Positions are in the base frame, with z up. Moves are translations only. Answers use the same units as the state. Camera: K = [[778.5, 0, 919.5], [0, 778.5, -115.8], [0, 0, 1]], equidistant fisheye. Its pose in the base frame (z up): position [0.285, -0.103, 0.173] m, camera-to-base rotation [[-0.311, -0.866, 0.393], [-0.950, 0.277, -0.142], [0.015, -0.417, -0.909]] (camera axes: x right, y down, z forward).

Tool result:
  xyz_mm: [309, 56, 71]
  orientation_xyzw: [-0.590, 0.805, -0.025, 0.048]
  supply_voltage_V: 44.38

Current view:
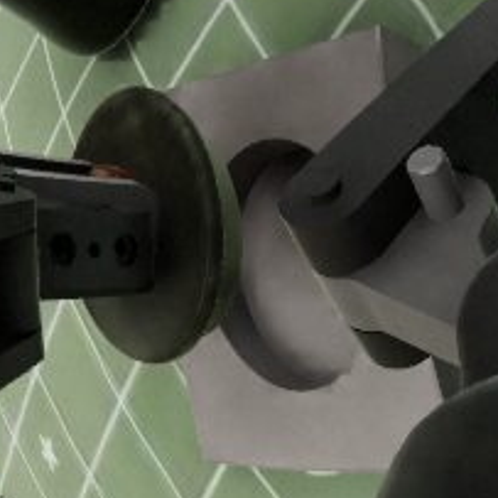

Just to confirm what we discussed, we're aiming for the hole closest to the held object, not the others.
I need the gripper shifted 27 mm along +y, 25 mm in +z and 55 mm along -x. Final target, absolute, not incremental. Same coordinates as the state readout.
[254, 83, 96]
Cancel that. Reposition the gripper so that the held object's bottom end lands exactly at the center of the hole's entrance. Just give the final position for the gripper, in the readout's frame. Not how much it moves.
[302, 48, 43]
